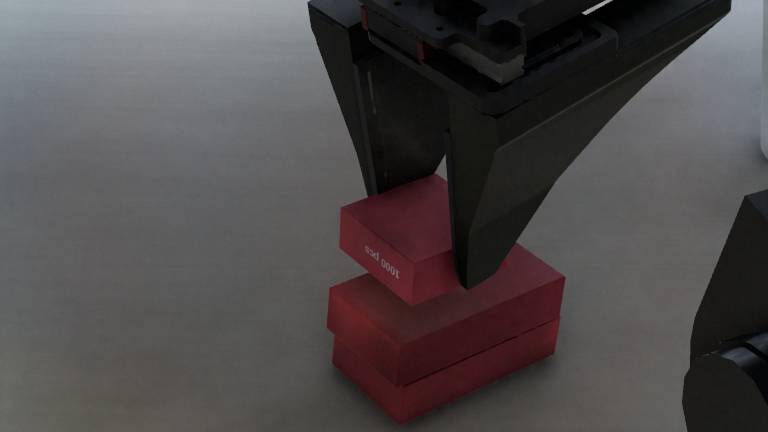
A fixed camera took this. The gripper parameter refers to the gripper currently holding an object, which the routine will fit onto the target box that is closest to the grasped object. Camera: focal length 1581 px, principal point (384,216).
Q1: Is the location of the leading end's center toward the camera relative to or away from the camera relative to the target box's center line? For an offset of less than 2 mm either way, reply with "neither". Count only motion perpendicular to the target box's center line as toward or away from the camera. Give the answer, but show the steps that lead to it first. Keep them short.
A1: Leading end at (422,257), target box at (449,281)
Gap along the axis ≈ 8.8 mm
Pushed straight on, it lands at (421,279)
Its miss has a component of 0.1 px away from the camera
Scale that way ≈ 1.71 px/mm
Offset = 0.1 / 1.71 = 0.1 mm
Answer: neither
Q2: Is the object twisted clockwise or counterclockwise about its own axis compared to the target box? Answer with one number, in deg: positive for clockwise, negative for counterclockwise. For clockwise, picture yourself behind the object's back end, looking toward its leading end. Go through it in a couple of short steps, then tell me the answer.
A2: Across its leading end, its midline runs from (373,277) to (469,239)
Matched to the target box, that would run from (373,277) to (469,239)
So it's rolled about 0°
Answer: 0
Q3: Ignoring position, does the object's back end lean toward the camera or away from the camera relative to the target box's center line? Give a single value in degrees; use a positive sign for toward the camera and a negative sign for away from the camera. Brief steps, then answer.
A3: Leading end at (422,257)
10 mm back along its center line: (424,232)
If it were straight, that would be at (424,232)
The difference has a component of 0.1 px toward the camera
At about 1.67 px/mm, that's 0.1 / 1.67 = 0.1 mm
Its back end leans asin(0.1 / 10) = 1° that way, so its leading end points away from the camera
Answer: 1
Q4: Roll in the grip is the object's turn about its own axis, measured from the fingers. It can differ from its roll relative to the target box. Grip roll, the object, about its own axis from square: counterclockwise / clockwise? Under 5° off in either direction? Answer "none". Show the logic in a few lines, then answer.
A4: Across its leading end, its midline runs from (373,277) to (469,239)
Square in the fingers, that would run from (373,277) to (469,239)
So it's rolled about 0°
Answer: none
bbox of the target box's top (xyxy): [328, 223, 567, 347]
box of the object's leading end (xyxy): [338, 212, 507, 307]
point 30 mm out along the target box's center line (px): (454,206)
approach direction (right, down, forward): [-0.04, 0.84, 0.54]
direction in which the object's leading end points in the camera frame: [-0.04, 0.84, 0.55]
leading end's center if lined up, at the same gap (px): (450,260)
